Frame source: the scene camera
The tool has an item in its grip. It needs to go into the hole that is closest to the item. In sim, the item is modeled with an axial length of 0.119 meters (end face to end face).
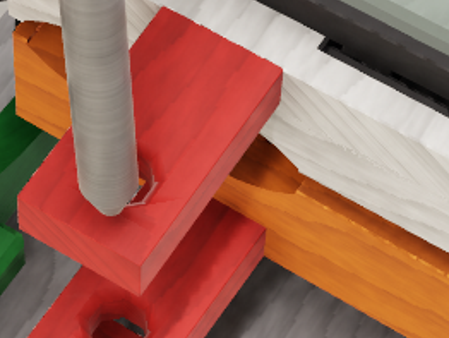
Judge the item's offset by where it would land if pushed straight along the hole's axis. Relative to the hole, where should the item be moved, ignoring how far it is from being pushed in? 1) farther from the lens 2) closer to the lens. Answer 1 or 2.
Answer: 1
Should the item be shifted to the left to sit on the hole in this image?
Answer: No
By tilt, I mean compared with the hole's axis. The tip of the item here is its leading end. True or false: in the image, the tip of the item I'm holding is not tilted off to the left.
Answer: True
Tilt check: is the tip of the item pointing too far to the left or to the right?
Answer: right
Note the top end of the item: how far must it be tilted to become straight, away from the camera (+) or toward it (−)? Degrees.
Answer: -4.1°
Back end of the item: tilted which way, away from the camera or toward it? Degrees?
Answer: Away from the camera, 4.1°
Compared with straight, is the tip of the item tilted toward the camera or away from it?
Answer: The tip is tilted 4.1° toward the camera.
